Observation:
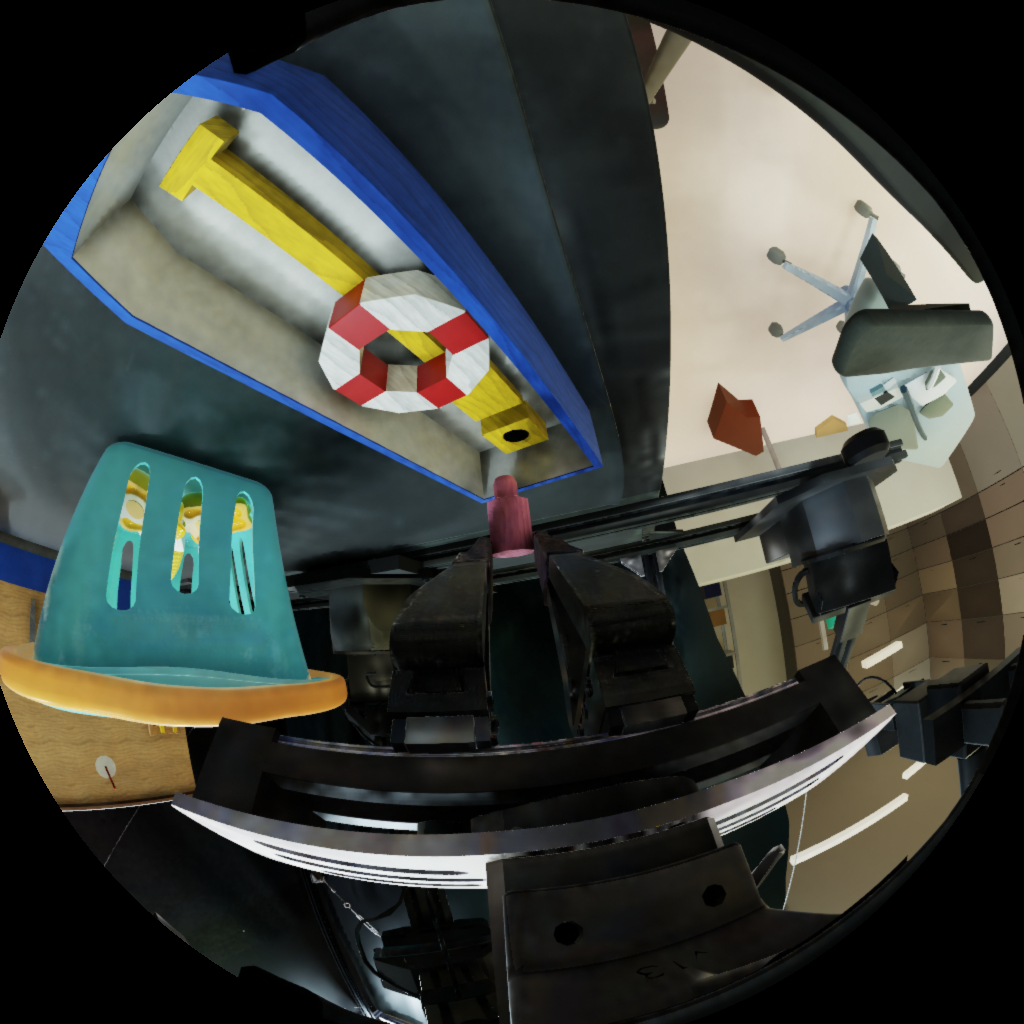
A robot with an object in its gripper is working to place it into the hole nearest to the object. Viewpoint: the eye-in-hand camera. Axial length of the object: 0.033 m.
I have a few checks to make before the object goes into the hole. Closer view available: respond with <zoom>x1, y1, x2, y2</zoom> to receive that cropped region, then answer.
<zoom>390, 380, 600, 590</zoom>
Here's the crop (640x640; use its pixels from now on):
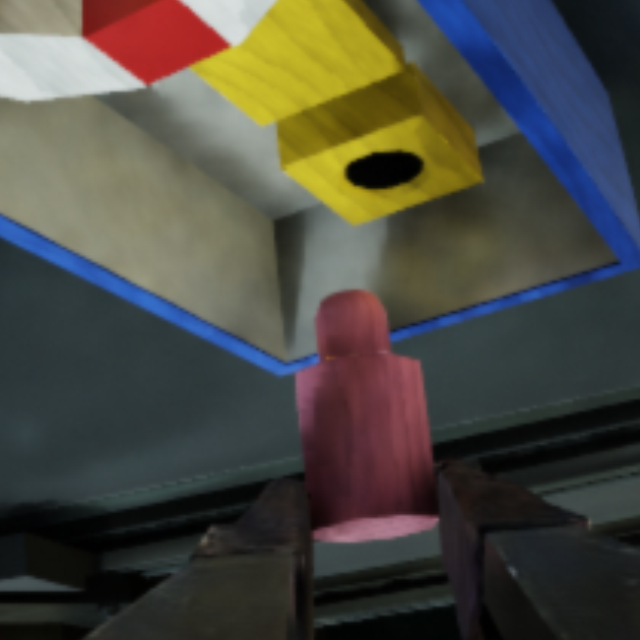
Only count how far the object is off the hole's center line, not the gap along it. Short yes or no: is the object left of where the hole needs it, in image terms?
Yes
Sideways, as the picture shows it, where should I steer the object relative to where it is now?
Further right
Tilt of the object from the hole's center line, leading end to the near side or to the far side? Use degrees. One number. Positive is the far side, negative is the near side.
-3
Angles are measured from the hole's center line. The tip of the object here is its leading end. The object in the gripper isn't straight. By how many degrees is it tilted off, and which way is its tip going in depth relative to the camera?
3°, tip toward the camera
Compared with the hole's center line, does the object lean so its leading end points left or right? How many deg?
right, 1°
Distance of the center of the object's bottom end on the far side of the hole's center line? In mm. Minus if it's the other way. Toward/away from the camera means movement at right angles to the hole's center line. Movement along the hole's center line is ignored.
5.5
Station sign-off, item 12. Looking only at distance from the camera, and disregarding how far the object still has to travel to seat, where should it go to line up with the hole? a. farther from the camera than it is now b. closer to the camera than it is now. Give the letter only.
b
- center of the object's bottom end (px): [348, 299]
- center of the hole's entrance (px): [384, 175]
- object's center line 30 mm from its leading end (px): [372, 507]
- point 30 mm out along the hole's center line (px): [413, 370]
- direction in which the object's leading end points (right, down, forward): [-0.11, -0.96, 0.27]
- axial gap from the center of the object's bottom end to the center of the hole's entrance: 16.1 mm
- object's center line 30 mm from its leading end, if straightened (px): [373, 505]
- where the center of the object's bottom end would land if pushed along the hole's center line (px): [335, 200]
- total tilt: 3°
